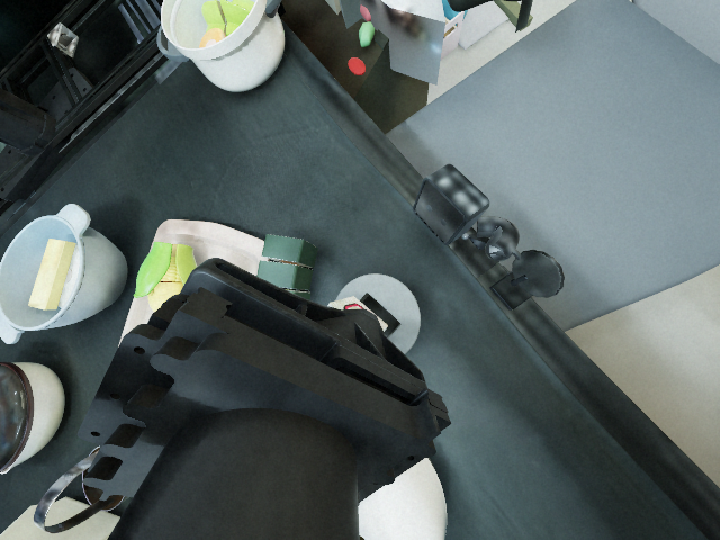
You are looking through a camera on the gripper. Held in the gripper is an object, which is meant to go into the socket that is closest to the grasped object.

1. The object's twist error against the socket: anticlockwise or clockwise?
The twist error is anticlockwise.
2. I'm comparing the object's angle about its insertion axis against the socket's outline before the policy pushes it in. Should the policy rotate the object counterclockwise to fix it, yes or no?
No.
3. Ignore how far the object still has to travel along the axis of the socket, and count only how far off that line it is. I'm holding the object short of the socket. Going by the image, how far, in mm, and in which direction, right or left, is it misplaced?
7.9 mm, left
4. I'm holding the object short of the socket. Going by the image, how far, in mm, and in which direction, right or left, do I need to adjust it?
7.9 mm, right
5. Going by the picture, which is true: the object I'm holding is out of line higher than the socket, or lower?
lower
